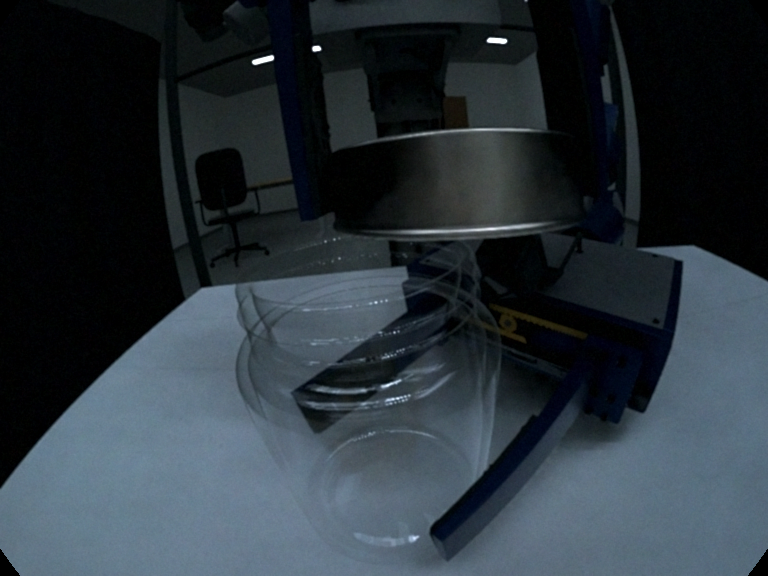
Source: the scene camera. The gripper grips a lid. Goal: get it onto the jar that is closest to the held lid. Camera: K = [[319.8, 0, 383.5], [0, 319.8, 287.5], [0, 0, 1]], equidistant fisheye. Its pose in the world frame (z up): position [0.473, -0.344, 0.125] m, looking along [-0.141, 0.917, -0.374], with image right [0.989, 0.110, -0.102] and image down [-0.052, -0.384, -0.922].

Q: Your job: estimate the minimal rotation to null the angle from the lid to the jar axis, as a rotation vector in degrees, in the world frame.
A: [1, 1, 0]
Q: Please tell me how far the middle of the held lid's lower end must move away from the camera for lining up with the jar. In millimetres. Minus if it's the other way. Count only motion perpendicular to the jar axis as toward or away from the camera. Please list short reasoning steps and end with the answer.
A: Lower end at (459, 212), jar at (353, 255)
Gap along the axis ≈ 6.1 mm
Pushed straight on, it lands at (460, 232)
Its miss has a component of 14.6 px further from the camera
Scale that way ≈ 0.9 px/mm
Offset = 14.6 / 0.9 = 16.2 mm
Answer: -16.2
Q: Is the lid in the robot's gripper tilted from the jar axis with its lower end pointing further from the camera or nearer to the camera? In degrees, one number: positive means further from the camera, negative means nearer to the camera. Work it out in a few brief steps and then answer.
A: If it were straight, the lid would be seen about 81° from end-on
It's seen about 82° from end-on
Its top leans 82 - 81 = 1° further from the camera, so its lower end points nearer to the camera
Answer: -1
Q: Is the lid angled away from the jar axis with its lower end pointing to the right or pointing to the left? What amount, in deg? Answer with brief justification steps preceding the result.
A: Lower end at (459, 212)
20 mm back along its center line: (453, 144)
If it were straight, that would be at (455, 144)
The difference has a component of 1.2 px to the left
At about 3.45 px/mm, that's 1.2 / 3.45 = 0.3 mm
Its top leans asin(0.3 / 20) = 1° that way, so its lower end points to the right
Answer: Right, 1°
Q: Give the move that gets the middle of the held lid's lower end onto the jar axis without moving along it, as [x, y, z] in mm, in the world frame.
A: [-29.0, -17.6, 0.0]
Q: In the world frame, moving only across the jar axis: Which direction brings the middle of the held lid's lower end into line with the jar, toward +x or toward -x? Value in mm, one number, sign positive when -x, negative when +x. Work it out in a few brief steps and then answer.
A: Move to the right ≈ -29.8 mm, along [1.00, 0.05, 0.00]
Move further from the camera ≈ -16.2 mm, along [-0.05, 1.00, 0.00]
x: -29.8 × 1.0 + -16.2 × -0.05 = -29.0 mm
Answer: 29.0
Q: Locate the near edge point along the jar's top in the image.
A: (325, 308)
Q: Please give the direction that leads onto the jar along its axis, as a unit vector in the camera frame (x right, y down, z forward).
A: [0.10, 0.92, 0.37]
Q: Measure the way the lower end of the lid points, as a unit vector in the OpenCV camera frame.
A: [0.12, 0.93, 0.35]
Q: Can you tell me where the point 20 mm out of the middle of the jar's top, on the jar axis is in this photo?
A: (342, 176)
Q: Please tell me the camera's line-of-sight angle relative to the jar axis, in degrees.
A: 75°
